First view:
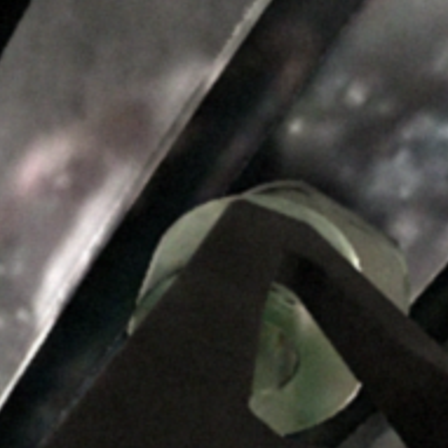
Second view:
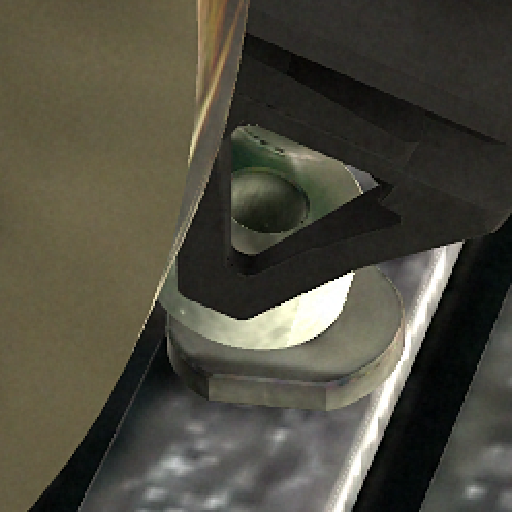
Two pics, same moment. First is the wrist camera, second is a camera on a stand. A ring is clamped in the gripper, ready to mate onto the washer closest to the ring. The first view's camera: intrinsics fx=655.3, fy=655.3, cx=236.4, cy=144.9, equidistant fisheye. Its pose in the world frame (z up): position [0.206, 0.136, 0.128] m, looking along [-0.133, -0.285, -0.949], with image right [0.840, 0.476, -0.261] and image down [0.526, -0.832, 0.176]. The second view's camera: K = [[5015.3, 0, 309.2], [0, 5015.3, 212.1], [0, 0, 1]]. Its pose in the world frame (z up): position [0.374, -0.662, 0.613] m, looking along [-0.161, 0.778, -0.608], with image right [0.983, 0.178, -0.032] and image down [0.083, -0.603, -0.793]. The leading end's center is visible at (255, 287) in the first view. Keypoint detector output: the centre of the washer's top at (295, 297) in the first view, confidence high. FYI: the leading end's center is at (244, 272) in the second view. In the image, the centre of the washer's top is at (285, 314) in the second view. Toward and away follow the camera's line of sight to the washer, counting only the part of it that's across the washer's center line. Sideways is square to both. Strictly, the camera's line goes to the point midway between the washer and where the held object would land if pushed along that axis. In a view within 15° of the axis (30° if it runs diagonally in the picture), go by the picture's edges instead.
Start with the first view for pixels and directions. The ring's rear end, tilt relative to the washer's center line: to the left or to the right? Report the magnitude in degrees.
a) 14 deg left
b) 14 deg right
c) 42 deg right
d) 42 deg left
b

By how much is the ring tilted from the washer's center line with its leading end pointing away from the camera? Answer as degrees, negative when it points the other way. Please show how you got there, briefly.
Leading end at (255, 287)
10 mm back along its center line: (251, 319)
If it were straight, that would be at (242, 308)
The difference has a component of 6.7 px further from the camera
At about 4.94 px/mm, that's 6.7 / 4.94 = 1.4 mm
Its rear end leans asin(1.4 / 10) = 8° that way, so its leading end points nearer to the camera
=> -8

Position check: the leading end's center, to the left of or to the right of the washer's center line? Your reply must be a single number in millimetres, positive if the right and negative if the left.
-7.8

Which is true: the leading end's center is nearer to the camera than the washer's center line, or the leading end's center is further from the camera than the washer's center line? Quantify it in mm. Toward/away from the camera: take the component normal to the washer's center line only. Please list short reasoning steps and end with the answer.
The first view: leading end at (255, 287), washer at (295, 297)
The second view: leading end at (244, 272), washer at (285, 314)
Let g be the gap along the axis, d the offset away from the first view's camera, and s the offset to the right in the first view
s ≈ -7.8 mm
In the first view it looks 1.3 mm out along the axis: 0.43 g + 0.9 d + 0.06 s = 1.3
In the second view it looks 8.5 mm out along the axis: 0.78 g - 0.62 d - 0.08 s = 8.5
Solving: g = 8.4 mm, d = -2.1 mm
=> Nearer, 2.1 mm
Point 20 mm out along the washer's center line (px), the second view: (281, 232)
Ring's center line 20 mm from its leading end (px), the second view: (264, 202)
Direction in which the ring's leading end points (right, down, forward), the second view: [-0.19, 0.67, 0.71]
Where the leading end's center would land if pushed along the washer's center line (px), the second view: (246, 306)
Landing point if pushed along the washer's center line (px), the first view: (265, 271)
